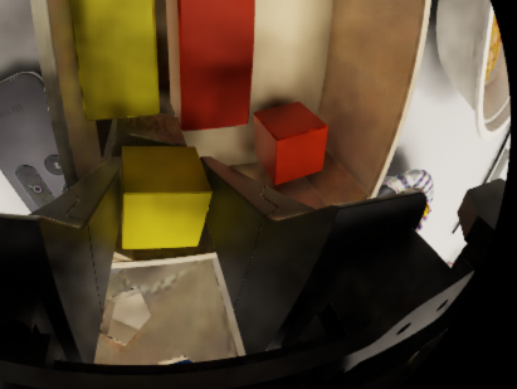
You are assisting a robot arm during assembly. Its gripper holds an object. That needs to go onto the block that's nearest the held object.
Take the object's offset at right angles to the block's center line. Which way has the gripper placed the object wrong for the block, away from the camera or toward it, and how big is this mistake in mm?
Away from the camera, 3 mm.
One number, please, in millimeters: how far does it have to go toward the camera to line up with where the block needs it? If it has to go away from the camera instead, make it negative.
+3 mm
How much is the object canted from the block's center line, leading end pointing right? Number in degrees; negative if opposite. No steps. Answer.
0
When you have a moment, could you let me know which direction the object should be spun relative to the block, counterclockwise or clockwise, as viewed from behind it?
Clockwise
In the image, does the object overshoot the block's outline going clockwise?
No.
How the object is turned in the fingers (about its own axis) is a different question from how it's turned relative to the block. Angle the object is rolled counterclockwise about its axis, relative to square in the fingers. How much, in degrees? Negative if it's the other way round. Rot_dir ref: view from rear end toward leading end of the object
-3
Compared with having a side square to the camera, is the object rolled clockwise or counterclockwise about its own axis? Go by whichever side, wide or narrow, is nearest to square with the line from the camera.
Clockwise
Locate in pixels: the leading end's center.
(156, 174)
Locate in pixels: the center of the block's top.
(143, 168)
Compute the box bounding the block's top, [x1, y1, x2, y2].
[100, 130, 188, 199]
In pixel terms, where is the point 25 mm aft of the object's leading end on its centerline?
(164, 219)
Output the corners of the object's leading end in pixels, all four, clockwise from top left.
(122, 145), (195, 145), (185, 199), (120, 200)
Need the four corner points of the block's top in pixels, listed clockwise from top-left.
(116, 130), (188, 146), (165, 199), (100, 188)
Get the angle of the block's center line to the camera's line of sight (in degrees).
36 deg
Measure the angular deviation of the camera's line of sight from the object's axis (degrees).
40 deg
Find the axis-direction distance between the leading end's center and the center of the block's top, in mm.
1 mm
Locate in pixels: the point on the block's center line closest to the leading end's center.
(143, 170)
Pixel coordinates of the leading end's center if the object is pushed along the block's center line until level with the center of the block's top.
(156, 173)
